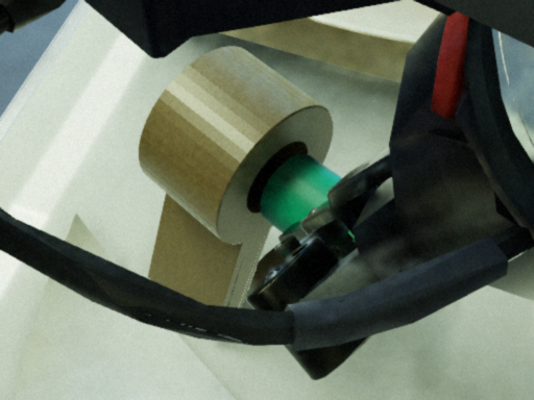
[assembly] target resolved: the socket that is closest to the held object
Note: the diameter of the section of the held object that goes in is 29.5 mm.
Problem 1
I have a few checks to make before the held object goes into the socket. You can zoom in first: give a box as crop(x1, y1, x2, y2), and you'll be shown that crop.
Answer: crop(200, 120, 360, 280)
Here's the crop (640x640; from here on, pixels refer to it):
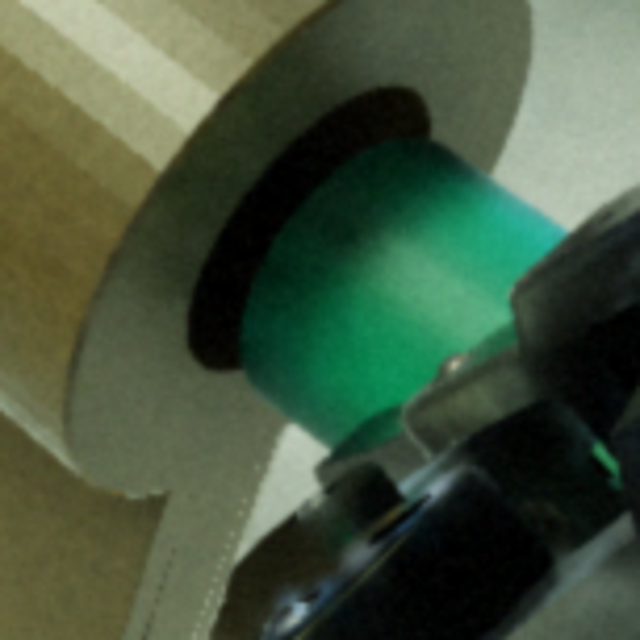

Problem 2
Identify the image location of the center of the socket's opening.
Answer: (310, 230)

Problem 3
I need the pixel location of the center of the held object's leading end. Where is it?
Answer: (352, 271)

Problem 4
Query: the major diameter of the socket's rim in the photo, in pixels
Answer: 349 px

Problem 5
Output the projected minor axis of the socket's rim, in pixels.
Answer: 141 px

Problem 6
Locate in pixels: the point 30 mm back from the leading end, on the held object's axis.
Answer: (585, 438)

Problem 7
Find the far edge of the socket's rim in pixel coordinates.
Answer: (364, 272)

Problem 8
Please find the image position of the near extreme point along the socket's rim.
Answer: (252, 185)

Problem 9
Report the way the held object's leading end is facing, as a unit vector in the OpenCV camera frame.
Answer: [-0.68, -0.50, 0.53]

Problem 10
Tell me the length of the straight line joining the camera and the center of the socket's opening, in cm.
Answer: 33.7 cm

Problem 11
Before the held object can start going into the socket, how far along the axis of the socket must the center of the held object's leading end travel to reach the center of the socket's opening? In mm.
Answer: 4 mm

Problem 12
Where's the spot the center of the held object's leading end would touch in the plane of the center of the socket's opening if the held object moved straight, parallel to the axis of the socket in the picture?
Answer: (319, 246)

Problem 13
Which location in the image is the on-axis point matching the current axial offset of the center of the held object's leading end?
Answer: (343, 256)

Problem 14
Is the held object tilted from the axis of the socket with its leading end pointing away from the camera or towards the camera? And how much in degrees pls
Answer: away, 9°

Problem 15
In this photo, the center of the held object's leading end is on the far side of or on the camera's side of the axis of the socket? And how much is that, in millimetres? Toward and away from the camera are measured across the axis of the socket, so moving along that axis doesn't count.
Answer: far side, 4 mm

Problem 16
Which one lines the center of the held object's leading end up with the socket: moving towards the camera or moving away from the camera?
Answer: towards

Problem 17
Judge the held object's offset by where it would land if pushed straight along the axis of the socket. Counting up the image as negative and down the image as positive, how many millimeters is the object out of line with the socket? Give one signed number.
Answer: +1 mm

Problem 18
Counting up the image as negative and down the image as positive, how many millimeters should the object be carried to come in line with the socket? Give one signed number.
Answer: -1 mm
